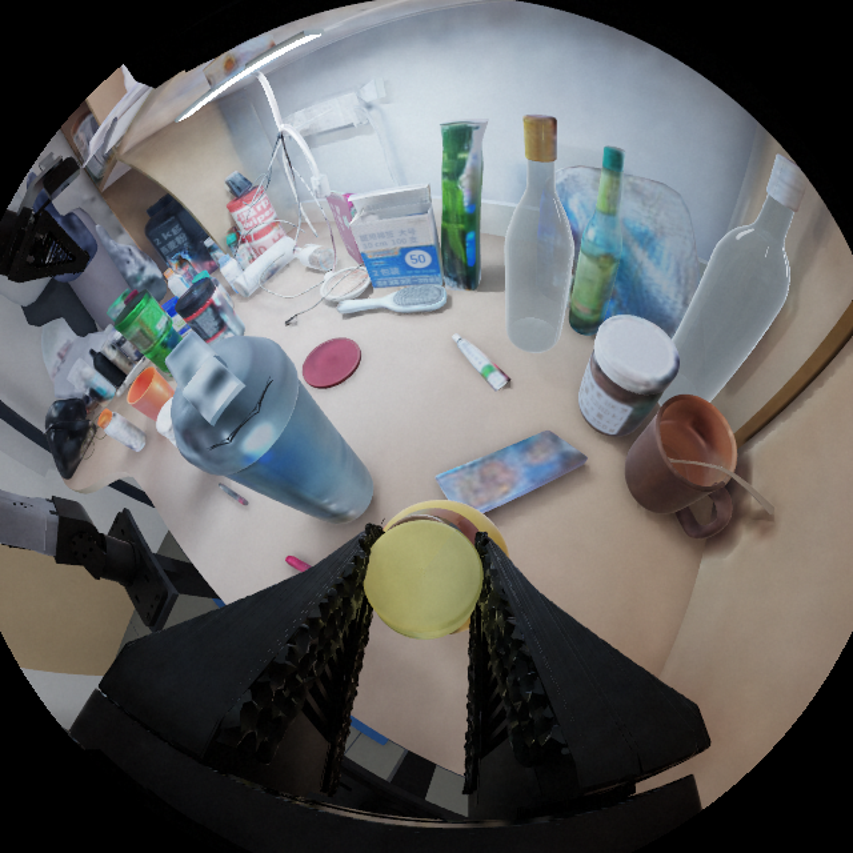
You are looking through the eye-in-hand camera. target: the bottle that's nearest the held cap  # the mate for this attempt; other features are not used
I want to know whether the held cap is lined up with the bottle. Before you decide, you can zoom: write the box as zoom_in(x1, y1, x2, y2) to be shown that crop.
zoom_in(260, 490, 510, 740)
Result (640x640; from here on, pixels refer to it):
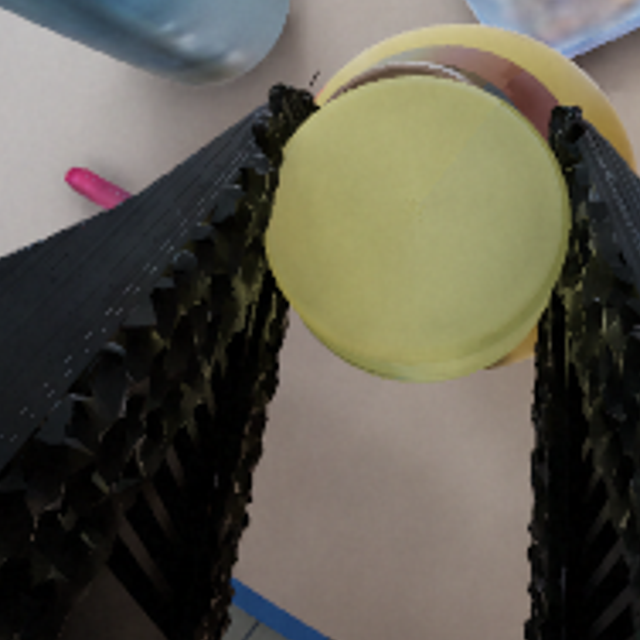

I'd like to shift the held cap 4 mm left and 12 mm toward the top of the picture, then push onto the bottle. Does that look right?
Not yet. Tilt the held cap's rear end 8 deg left and 13 deg toward the bottom of the picture, pivoting on its leading end. Then make that move, and slide it straight on.

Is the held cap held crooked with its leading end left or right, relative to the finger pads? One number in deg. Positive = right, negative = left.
2

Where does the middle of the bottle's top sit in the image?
[400, 160]

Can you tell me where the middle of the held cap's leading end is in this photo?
[420, 251]

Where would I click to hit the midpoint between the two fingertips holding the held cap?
[430, 144]

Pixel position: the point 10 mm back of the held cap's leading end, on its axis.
[417, 228]

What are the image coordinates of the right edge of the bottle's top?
[502, 157]

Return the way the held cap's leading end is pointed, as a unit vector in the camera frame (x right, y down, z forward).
[0.03, 0.67, 0.74]

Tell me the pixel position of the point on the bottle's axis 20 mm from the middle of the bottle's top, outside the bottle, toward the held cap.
[362, 135]

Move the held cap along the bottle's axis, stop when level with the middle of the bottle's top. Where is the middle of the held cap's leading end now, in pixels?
[430, 252]

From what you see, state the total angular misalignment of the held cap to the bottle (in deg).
15 deg
